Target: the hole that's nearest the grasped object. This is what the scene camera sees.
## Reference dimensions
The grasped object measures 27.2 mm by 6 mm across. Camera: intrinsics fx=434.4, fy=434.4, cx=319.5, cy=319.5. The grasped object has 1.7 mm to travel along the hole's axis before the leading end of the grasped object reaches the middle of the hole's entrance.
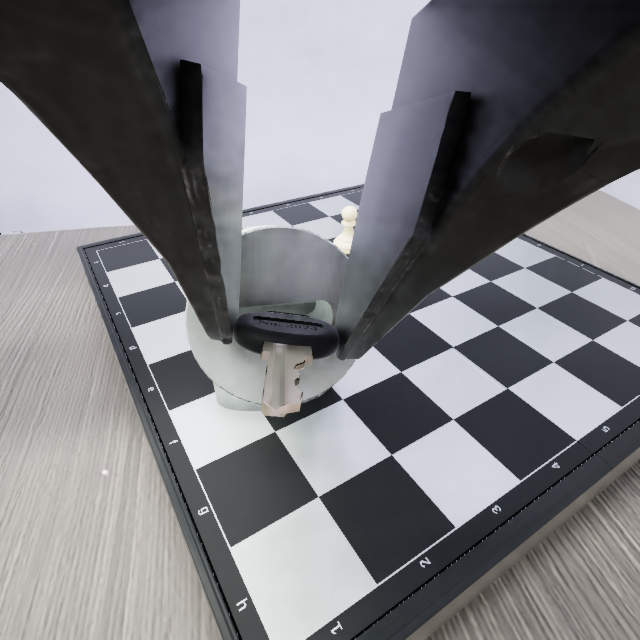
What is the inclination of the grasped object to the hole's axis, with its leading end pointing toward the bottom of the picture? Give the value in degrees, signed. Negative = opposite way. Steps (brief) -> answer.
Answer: Leading end at (287, 322)
50 mm back along its center line: (286, 380)
If it were straight, that would be at (322, 382)
The difference has a component of 3.8 px toward the top of the picture
At about 5.34 px/mm, that's 3.8 / 5.34 = 0.7 mm
Its back end leans asin(0.7 / 50) = 1° that way, so its leading end points toward the bottom of the picture
So: 1
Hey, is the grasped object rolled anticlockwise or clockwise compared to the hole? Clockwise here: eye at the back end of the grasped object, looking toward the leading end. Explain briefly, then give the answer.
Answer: Across its leading end, its midline runs from (258, 318) to (315, 325)
Matched to the hole, that would run from (258, 324) to (316, 320)
So it's rolled about 11° clockwise
So: Clockwise
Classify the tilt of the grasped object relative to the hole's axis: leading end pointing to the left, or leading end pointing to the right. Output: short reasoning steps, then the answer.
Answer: Leading end at (287, 322)
50 mm back along its center line: (286, 380)
If it were straight, that would be at (322, 382)
The difference has a component of 36.0 px to the left
At about 5.59 px/mm, that's 36.0 / 5.59 = 6.4 mm
Its back end leans asin(6.4 / 50) = 7° that way, so its leading end points to the right
So: Right
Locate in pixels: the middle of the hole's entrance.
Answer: (281, 320)
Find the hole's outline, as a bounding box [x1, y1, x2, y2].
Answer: [227, 299, 332, 340]
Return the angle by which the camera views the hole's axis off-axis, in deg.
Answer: 14°
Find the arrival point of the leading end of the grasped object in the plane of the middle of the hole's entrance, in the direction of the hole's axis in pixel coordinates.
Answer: (286, 321)
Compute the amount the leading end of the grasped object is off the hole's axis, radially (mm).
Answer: 1.6 mm
